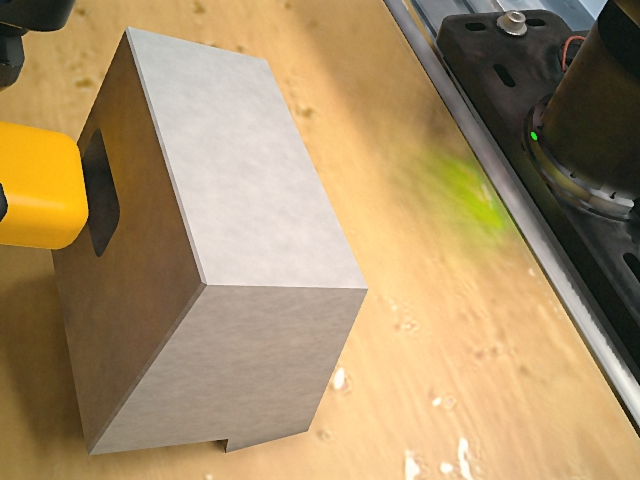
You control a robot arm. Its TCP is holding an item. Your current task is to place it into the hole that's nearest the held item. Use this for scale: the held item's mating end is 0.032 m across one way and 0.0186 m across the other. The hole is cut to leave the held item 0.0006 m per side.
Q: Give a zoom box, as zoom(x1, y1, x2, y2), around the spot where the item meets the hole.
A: zoom(0, 60, 230, 290)
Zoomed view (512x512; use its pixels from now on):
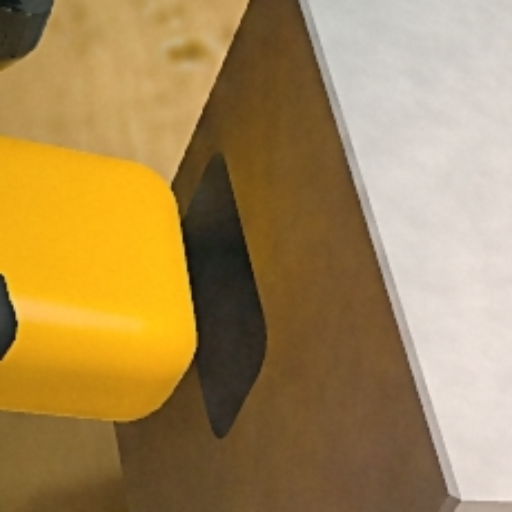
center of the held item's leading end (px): [174, 296]

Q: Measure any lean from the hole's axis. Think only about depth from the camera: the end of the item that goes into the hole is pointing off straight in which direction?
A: Away from the camera

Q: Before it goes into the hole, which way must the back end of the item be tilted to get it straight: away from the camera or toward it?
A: The back end must be tilted 1.8° away from the camera.

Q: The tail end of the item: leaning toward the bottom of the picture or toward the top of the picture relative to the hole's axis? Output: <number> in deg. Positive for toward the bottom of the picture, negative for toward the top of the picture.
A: -2.9

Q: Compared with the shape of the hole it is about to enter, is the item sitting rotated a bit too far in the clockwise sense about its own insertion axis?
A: Yes

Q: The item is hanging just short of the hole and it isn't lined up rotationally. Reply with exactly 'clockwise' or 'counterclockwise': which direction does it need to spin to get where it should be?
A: counterclockwise
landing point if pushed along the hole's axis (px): [218, 301]
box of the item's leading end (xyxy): [144, 188, 206, 407]
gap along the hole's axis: 5 mm
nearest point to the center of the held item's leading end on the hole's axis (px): [173, 290]
